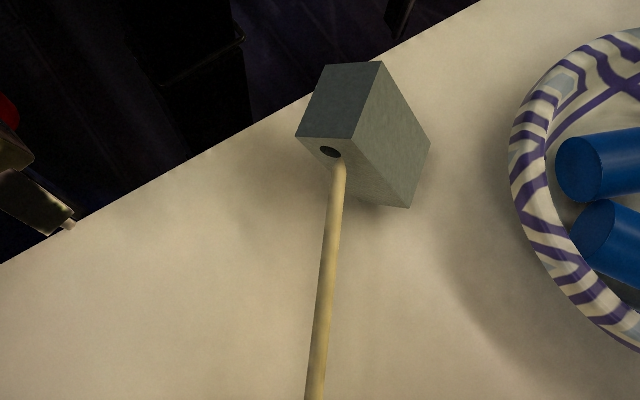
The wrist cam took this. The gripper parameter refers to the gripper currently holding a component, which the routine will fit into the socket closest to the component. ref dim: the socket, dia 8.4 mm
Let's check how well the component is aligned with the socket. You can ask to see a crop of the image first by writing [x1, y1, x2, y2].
[300, 140, 400, 240]
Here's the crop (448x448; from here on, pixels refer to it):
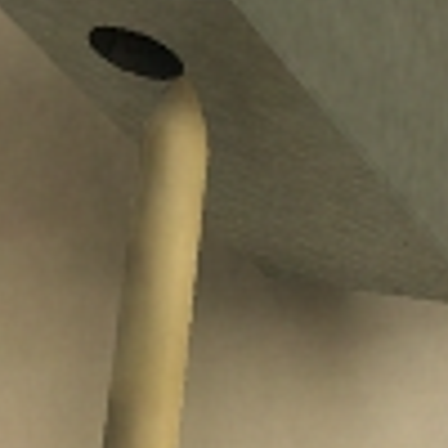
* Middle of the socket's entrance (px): (135, 53)
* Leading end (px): (180, 83)
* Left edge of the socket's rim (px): (87, 34)
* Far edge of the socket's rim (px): (128, 72)
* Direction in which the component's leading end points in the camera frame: [0.12, -0.94, 0.32]
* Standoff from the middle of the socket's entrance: 1.9 mm
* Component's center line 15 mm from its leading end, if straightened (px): (116, 246)
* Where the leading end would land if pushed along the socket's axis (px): (188, 63)
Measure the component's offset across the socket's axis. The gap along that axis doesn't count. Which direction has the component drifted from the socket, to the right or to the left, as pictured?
It has drifted to the right.
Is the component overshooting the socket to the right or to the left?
right
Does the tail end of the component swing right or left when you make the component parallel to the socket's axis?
Left
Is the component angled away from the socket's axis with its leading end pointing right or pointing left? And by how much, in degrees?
14° left
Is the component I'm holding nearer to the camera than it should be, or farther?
It's nearer than it should be.
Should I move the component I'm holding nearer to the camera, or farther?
I should move it farther.
